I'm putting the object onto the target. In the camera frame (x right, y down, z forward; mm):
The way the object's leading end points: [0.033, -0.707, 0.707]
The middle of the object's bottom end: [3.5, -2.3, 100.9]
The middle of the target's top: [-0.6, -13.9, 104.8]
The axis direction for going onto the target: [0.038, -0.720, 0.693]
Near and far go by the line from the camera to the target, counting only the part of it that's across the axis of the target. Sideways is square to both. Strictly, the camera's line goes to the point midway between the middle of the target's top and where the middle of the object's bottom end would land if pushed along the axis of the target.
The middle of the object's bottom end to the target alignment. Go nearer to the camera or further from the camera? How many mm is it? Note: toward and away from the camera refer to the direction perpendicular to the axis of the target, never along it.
5 mm nearer

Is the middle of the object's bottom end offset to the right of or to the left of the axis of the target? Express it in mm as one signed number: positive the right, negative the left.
5

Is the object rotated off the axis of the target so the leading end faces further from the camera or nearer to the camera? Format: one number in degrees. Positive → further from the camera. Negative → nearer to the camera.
1

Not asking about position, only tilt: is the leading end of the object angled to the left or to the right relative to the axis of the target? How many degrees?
0°
